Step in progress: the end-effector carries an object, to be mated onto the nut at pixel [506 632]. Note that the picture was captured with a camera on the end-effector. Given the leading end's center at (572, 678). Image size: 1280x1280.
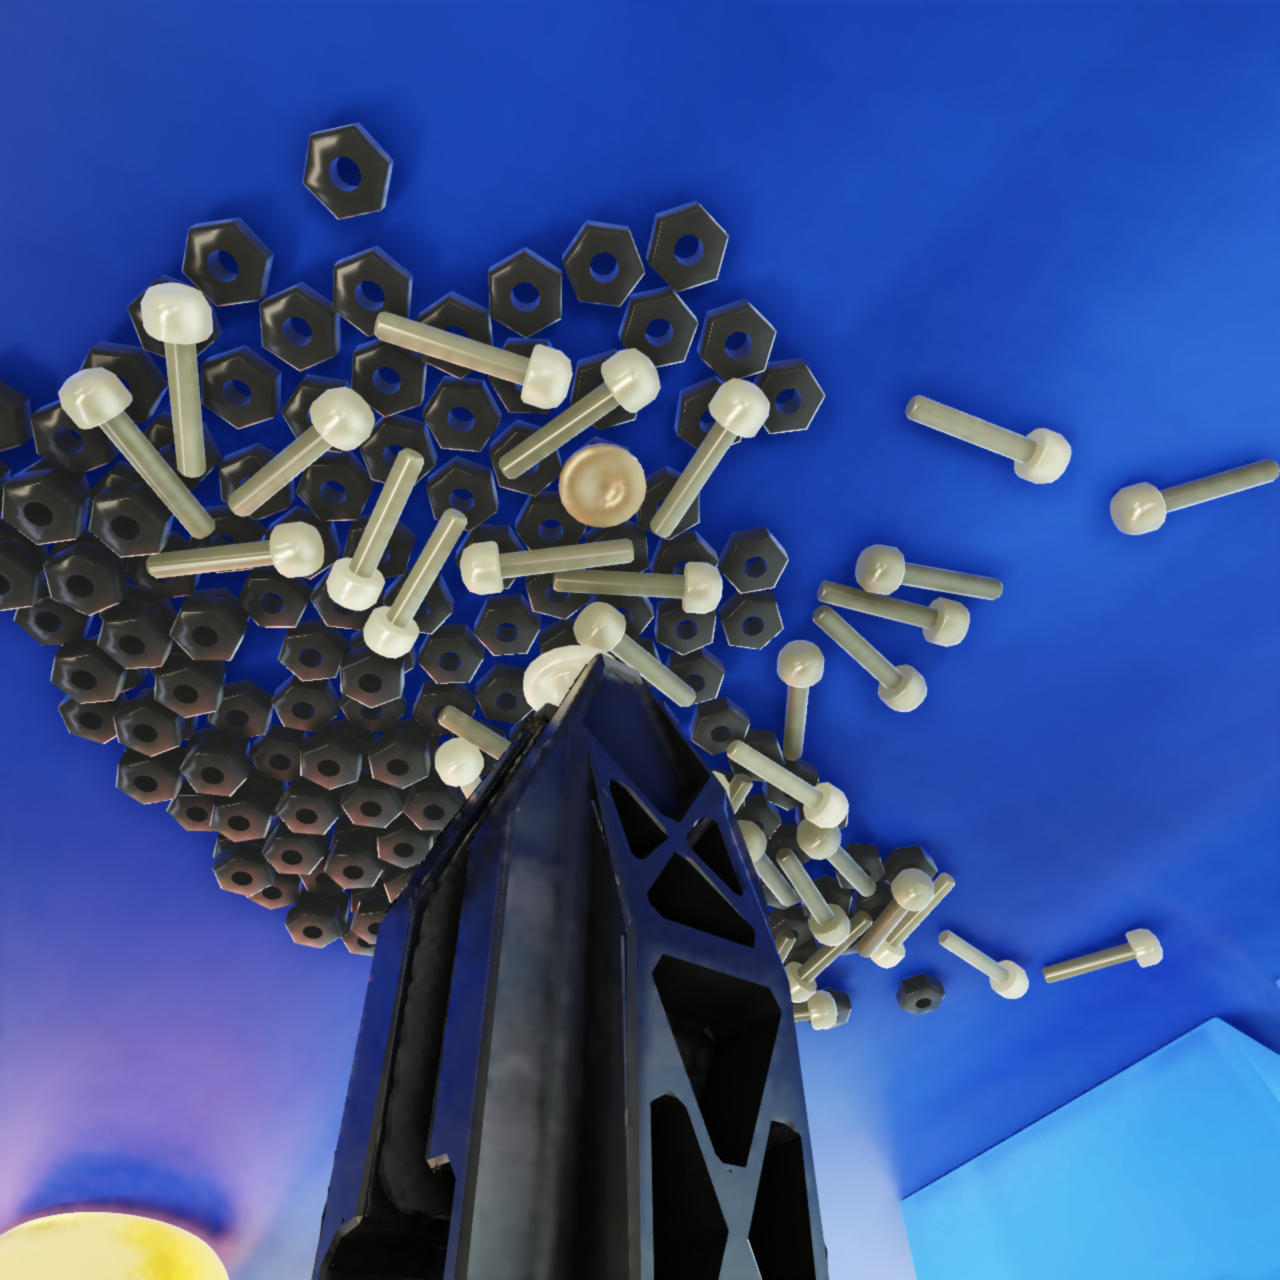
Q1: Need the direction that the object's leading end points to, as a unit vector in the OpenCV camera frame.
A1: [-0.14, -0.73, 0.67]
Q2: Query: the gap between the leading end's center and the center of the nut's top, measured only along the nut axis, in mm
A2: 10.3 mm
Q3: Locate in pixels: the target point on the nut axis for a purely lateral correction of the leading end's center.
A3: (502, 680)
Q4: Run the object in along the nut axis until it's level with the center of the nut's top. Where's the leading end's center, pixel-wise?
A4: (571, 631)
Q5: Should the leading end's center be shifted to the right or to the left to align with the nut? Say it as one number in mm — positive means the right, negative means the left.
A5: -8.2
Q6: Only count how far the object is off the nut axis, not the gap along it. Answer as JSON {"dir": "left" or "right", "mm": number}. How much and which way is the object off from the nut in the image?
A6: {"dir": "right", "mm": 8.2}
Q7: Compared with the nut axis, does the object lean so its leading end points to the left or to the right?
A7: Left
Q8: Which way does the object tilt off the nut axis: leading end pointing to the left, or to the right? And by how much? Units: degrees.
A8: Left, 5.5 degrees
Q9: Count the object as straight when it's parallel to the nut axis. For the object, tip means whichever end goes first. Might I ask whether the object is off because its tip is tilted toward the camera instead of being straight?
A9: Yes
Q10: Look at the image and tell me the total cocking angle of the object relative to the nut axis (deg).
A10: 14.7 degrees
